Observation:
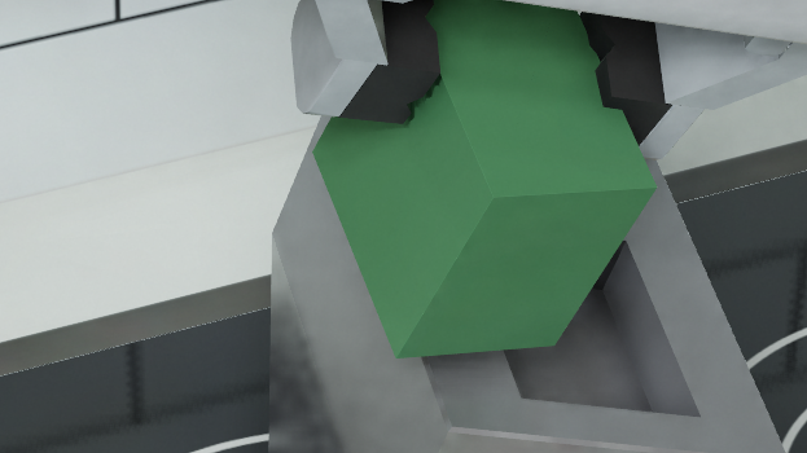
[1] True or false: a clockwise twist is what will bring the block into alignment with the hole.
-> True

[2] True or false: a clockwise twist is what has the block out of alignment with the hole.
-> False

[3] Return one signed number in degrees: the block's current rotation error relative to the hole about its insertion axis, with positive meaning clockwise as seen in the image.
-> -11

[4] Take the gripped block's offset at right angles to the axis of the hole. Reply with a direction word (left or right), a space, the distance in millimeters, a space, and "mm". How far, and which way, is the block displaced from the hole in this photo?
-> left 23 mm

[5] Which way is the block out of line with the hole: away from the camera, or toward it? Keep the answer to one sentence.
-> It is out of line toward the camera.

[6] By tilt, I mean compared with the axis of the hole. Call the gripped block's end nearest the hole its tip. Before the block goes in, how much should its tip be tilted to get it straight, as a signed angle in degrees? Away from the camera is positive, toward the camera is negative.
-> -12°

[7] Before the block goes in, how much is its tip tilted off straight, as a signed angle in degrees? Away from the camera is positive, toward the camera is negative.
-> +12°

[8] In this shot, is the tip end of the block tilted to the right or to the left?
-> It's tilted to the left.
